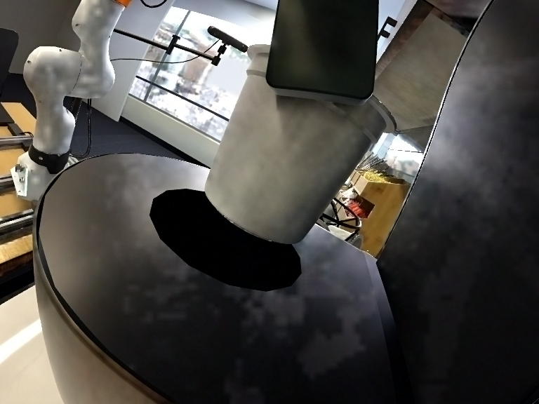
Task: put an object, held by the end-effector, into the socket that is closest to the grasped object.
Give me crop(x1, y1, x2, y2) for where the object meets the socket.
crop(100, 40, 400, 340)
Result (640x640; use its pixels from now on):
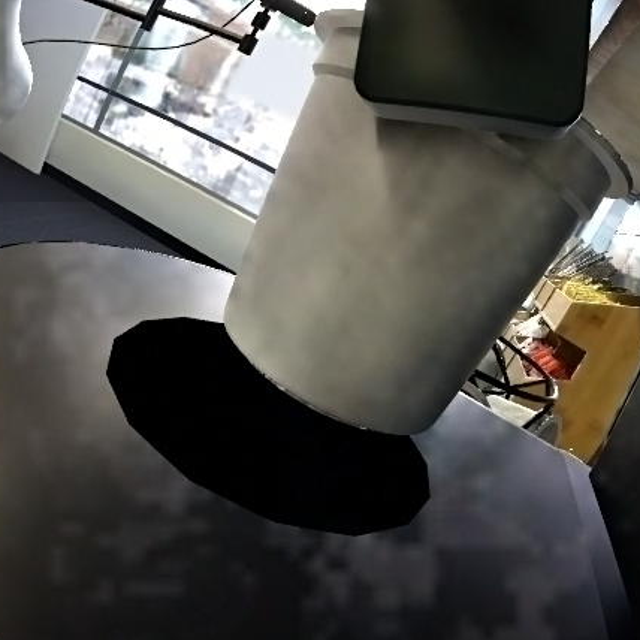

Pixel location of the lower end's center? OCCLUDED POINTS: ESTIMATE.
[326, 370]

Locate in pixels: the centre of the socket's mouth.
[276, 407]

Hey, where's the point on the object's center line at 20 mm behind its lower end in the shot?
[389, 255]

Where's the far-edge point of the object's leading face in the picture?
[339, 341]

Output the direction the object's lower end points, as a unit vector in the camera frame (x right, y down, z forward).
[-0.47, 0.84, 0.26]

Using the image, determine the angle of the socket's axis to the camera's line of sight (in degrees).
63

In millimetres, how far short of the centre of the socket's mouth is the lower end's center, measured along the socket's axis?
9.8 mm

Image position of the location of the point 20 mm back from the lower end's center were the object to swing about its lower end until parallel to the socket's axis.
[388, 255]

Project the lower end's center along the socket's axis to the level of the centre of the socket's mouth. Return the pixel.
[298, 421]

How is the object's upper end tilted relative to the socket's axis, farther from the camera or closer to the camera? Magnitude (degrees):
1 degree farther

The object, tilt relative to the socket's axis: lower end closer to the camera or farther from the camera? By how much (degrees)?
1 degree closer

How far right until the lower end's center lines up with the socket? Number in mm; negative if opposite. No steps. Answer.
-4.2

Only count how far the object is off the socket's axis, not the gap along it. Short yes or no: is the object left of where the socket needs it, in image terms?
No

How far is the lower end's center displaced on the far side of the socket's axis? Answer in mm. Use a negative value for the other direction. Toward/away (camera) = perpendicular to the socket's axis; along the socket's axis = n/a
-0.5

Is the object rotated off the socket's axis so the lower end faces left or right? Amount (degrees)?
0 degrees
